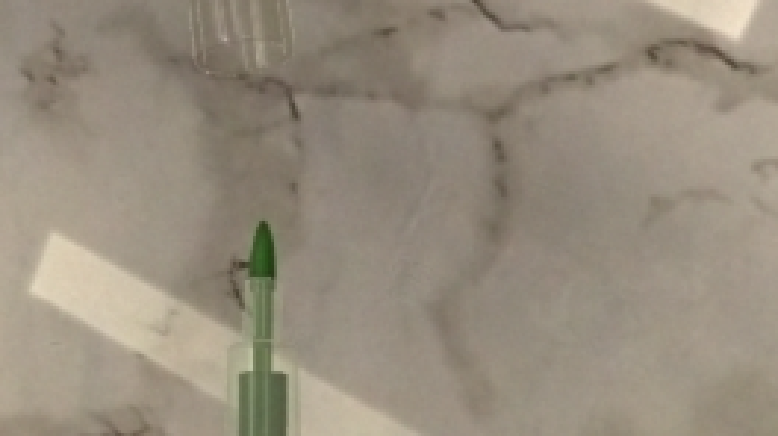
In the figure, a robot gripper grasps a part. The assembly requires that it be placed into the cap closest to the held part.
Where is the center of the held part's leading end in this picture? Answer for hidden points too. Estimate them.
[263, 219]
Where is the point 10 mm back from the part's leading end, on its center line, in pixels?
[263, 316]
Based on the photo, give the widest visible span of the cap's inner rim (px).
82
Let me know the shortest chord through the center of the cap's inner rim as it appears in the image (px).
28
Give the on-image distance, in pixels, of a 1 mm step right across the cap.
9.7
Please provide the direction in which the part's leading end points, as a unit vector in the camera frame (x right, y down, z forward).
[0.01, -1.00, -0.05]
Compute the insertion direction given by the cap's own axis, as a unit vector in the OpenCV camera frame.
[-0.14, -0.99, -0.03]
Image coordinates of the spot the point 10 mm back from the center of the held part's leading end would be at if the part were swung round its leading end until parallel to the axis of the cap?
[276, 315]
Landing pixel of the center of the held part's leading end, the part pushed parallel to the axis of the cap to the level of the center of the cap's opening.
[241, 58]
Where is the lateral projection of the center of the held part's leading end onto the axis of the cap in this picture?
[267, 218]
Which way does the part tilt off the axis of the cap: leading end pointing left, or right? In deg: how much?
8 degrees right
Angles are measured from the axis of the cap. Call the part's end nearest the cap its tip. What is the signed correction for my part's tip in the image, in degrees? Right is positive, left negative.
-8°
